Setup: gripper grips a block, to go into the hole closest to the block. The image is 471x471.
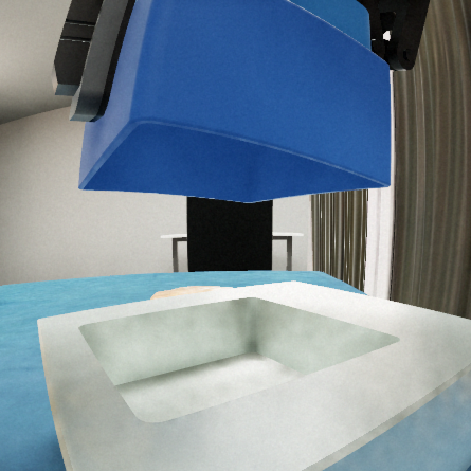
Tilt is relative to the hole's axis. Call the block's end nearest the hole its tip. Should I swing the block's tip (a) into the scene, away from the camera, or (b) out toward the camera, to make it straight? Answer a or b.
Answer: a
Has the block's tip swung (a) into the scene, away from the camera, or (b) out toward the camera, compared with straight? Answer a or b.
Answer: b
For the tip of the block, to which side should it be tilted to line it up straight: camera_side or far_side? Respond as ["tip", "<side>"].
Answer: ["tip", "far_side"]
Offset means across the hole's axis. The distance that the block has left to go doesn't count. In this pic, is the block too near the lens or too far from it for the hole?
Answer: Too far
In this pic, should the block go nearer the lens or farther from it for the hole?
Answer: Nearer
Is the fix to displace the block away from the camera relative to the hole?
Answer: No
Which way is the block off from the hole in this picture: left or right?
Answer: left
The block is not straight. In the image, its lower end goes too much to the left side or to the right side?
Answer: left
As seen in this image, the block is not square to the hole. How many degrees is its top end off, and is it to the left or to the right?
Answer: 3 degrees, to the right
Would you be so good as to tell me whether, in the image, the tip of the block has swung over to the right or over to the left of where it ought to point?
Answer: It has swung 3° over to the left.
